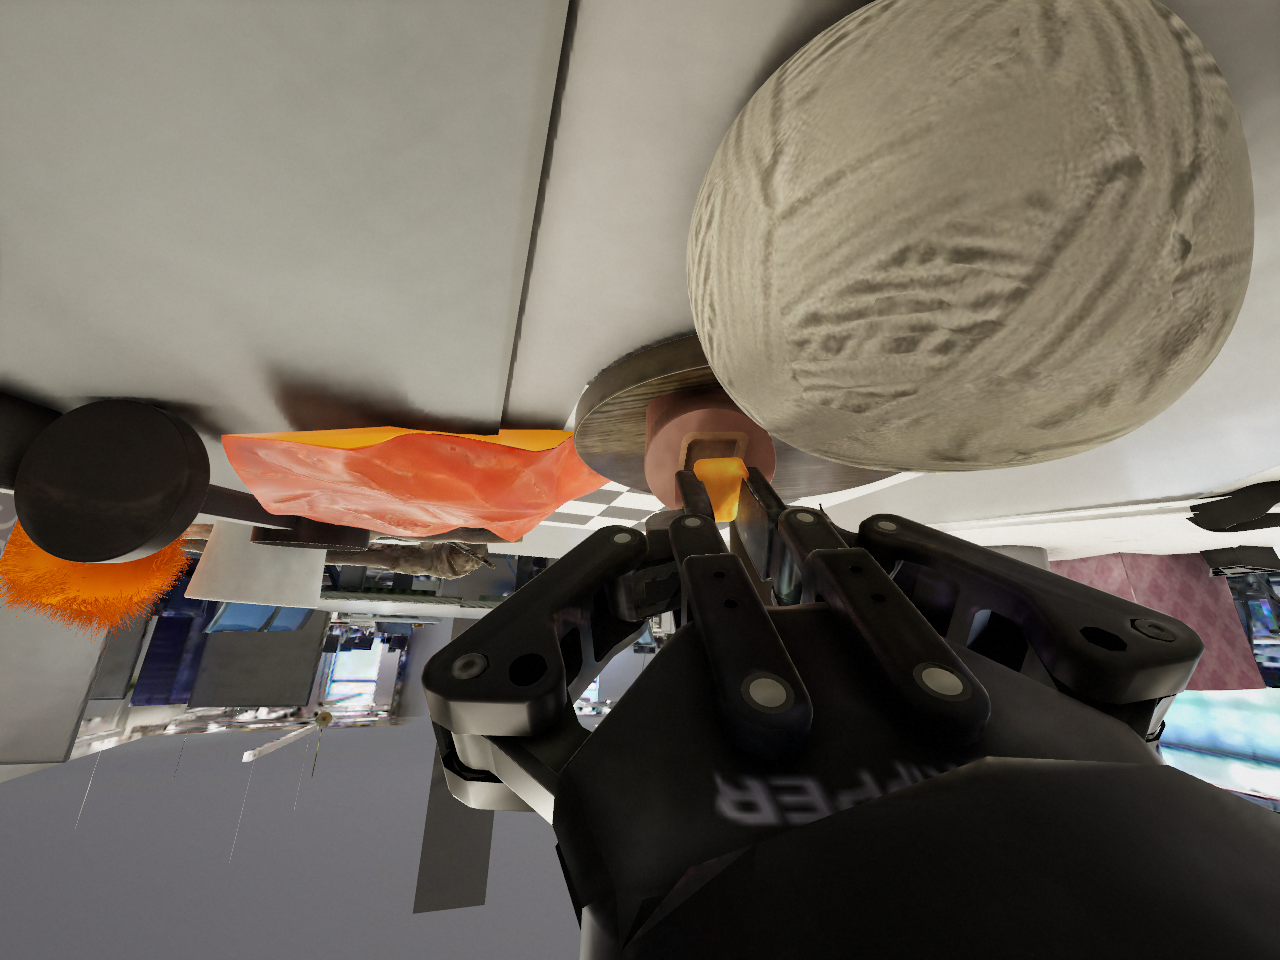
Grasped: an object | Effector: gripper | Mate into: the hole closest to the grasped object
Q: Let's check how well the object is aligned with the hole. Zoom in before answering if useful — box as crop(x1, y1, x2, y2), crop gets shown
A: crop(670, 420, 780, 530)
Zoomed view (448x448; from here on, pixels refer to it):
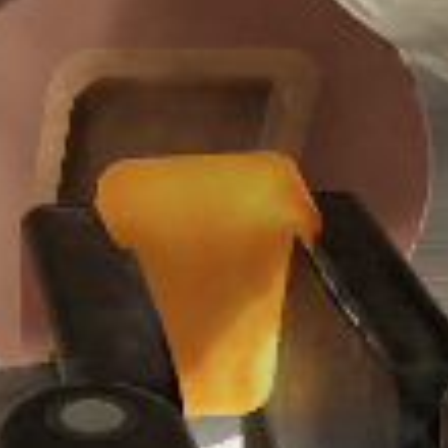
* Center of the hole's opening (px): (162, 194)
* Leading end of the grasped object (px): (177, 245)
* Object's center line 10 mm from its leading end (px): (197, 319)
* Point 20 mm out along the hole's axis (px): (181, 322)
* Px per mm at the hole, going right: 11.3
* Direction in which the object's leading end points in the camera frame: [-0.04, -0.60, 0.80]
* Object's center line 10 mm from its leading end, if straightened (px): (187, 311)
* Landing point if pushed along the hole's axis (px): (168, 189)
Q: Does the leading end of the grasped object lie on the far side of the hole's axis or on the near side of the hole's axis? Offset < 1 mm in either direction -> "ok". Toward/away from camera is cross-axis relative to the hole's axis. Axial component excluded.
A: ok
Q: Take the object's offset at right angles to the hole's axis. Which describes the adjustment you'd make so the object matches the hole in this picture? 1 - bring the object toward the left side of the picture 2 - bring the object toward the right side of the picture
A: 1
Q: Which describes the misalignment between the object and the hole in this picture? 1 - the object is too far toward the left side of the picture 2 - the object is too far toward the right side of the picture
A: 2
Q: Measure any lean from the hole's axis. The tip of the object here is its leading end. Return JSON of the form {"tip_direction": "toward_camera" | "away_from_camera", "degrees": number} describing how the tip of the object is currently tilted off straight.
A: {"tip_direction": "toward_camera", "degrees": 5}
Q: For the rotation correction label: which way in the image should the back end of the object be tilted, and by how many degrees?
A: Left, 4°
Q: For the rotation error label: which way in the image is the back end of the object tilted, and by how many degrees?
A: Right, 4°
